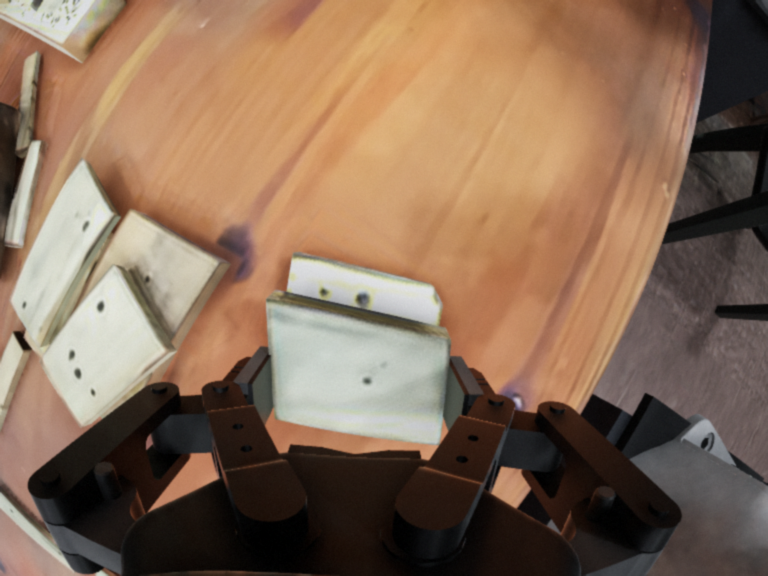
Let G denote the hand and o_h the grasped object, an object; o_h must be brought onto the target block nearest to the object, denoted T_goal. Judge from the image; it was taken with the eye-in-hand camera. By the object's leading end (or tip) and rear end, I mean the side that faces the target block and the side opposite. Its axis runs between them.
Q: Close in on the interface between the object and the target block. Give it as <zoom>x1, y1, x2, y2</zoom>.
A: <zoom>200, 160, 540, 500</zoom>
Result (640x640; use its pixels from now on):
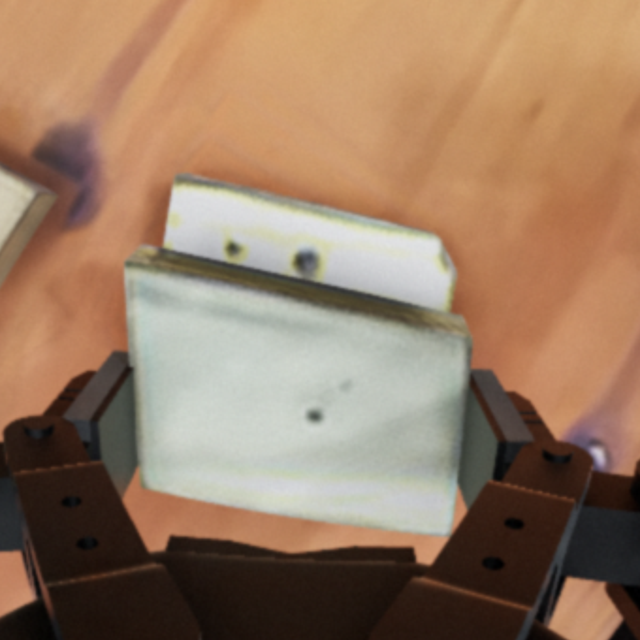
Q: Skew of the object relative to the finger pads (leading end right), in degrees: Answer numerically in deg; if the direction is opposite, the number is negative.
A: 0
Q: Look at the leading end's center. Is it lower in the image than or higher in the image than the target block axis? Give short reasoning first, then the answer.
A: Leading end at x=299, y=385, target block at x=304, y=290
Gap along the axis ≈ 7.1 mm
Pushed straight on, it lands at x=300, y=378
Its miss has a component of 88.1 px down in the image
Scale that way ≈ 4.45 px/mm
Offset = 88.1 / 4.45 = 19.8 mm
So: lower
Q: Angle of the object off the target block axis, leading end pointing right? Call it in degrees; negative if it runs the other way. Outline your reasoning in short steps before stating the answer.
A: Leading end at x=299, y=385
10 mm back along its center line: x=298, y=403
If it were straight, that would be at x=297, y=397
The difference has a component of 0.5 px right
At about 4.99 px/mm, that's 0.5 / 4.99 = 0.1 mm
Its rear end leans asin(0.1 / 10) = 1° that way, so its leading end points left
So: -1
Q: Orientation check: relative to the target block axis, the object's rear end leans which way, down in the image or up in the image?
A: down
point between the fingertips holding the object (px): x=300, y=405
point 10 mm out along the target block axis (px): x=302, y=295
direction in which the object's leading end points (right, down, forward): [-0.04, -0.15, 0.99]
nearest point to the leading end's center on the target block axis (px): x=303, y=293
